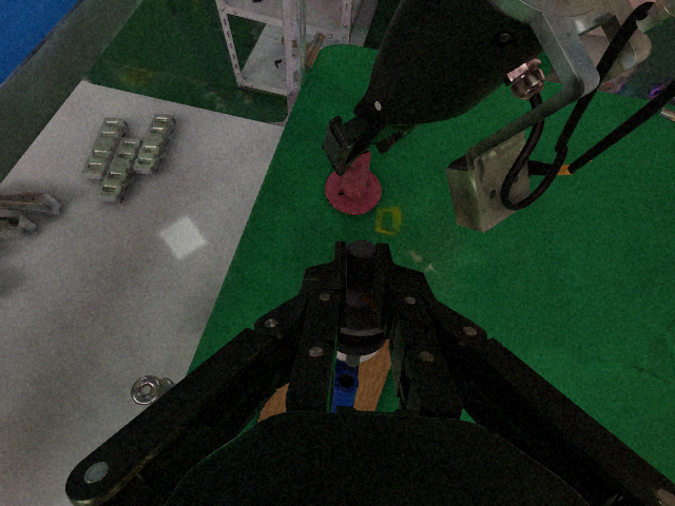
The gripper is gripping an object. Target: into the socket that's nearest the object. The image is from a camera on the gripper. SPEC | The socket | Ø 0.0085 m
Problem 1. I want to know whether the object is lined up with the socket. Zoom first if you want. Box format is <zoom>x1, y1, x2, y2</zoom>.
<zoom>280, 330, 410, 460</zoom>
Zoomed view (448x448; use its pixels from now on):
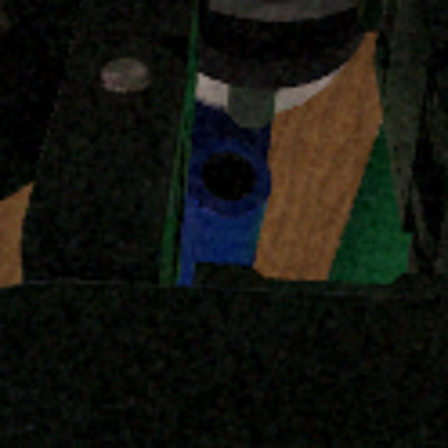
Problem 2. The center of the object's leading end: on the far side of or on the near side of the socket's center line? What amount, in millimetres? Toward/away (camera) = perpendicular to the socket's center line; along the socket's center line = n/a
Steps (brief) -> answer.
Leading end at [250, 112], socket at [228, 175]
Gap along the axis ≈ 33.1 mm
Pushed straight in, it lands at [226, 217]
Its miss has a component of 40.5 px to the near side
Scale that way ≈ 4.86 px/mm
Offset = 40.5 / 4.86 = 8.3 mm
So: 8.3 mm to the near side
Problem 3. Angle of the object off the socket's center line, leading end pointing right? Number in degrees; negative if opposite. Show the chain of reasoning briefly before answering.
Leading end at [250, 112]
20 mm back along its center line: [257, 28]
If it were straight, that would be at [268, 37]
The difference has a component of 12.3 px left
At about 6.35 px/mm, that's 12.3 / 6.35 = 1.9 mm
Its rear end leans asin(1.9 / 20) = 5° that way, so its leading end points right
So: 5
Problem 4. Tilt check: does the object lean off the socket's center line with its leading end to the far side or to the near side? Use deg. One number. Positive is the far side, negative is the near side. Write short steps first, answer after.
Leading end at [250, 112]
20 mm back along its center line: [257, 28]
If it were straight, that would be at [268, 37]
The difference has a component of 6.6 px to the far side
At about 5.09 px/mm, that's 6.6 / 5.09 = 1.3 mm
Its rear end leans asin(1.3 / 20) = 4° that way, so its leading end points to the near side
So: -4
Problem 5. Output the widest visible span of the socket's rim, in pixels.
46
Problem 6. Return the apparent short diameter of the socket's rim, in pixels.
41
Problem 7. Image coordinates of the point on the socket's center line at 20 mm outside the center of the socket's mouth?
[242, 114]
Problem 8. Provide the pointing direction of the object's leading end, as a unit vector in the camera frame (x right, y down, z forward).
[-0.03, 0.83, 0.55]
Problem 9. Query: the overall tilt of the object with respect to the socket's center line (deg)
7
